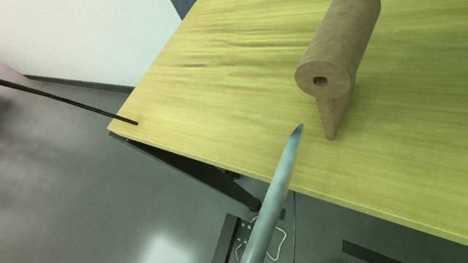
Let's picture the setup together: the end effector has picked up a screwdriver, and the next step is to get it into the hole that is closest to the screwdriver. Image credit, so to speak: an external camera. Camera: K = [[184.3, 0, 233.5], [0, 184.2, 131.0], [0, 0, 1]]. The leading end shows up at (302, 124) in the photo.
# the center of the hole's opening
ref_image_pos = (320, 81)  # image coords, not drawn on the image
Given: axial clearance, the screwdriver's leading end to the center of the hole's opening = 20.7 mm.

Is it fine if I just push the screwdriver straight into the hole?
Not yet. Tilt the screwdriver's rear end 4° left and 3° away from the camera, pivoting on its leading end. Then slide it straight in.
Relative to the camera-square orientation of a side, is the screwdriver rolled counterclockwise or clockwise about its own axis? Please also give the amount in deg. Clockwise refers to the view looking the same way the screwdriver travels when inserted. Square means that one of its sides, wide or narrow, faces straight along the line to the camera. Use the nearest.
counterclockwise, 25°
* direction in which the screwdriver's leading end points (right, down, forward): [0.43, -0.83, 0.35]
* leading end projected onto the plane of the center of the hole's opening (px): (321, 81)
